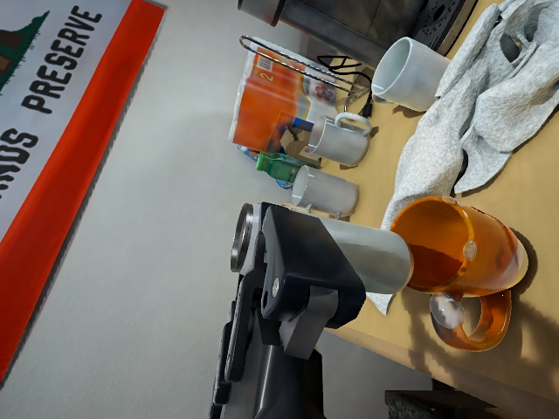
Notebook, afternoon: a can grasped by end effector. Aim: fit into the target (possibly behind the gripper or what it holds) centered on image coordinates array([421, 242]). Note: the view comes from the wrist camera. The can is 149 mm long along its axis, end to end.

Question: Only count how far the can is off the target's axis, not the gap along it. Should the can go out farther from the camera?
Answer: No
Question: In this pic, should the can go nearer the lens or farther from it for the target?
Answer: Nearer
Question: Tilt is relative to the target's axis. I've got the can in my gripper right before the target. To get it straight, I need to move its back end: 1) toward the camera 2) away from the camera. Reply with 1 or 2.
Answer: 2
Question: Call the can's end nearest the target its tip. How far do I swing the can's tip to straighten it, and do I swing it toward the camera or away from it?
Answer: 2°, toward the camera
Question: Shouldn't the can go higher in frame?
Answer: Yes
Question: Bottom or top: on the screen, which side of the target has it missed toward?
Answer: bottom
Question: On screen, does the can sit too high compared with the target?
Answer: No
